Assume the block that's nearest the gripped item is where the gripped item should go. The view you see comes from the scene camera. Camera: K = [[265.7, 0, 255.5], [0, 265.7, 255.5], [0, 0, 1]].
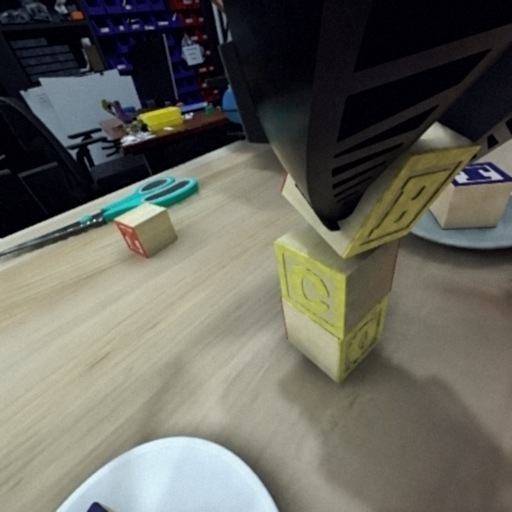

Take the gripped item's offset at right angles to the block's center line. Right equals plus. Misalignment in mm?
2.0 mm

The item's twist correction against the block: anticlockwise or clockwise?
The twist correction is anticlockwise.

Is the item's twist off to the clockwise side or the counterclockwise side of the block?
clockwise

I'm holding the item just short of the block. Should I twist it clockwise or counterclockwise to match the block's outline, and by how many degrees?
Counterclockwise, 9 degrees.

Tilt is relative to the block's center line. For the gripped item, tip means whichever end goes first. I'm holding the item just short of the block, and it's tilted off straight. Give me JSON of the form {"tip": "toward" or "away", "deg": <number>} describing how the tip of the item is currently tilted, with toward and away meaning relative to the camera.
{"tip": "away", "deg": 6}

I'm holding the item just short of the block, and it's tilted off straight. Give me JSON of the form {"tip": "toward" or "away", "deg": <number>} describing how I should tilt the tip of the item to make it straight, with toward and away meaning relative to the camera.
{"tip": "toward", "deg": 6}

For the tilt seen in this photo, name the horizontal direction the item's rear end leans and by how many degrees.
Right, 23°

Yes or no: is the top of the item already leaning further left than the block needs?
no

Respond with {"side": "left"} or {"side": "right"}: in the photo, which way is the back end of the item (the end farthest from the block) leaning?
{"side": "right"}
